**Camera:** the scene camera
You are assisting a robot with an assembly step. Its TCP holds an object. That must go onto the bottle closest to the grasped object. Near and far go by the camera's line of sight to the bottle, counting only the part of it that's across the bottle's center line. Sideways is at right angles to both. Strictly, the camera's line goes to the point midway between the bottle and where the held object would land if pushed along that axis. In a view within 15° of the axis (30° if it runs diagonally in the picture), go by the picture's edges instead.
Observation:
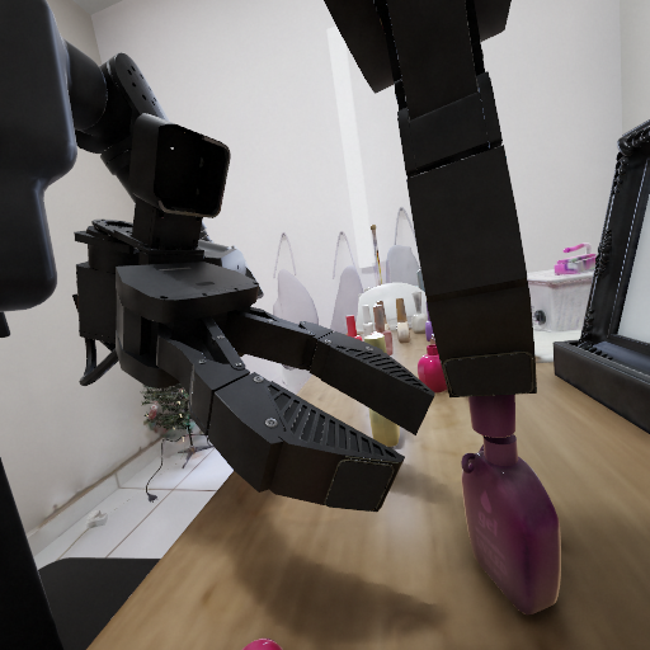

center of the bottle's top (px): (499, 436)
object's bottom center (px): (493, 428)
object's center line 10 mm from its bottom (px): (491, 404)
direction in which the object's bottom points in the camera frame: [0.14, 0.98, 0.13]
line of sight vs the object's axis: 64°
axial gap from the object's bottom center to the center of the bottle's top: 3 mm
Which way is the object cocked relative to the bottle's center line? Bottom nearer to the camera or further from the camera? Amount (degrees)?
nearer, 1°
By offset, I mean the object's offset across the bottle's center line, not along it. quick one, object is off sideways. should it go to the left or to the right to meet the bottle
to the right
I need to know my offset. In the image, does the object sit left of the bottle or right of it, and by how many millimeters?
Left of it, 2 mm
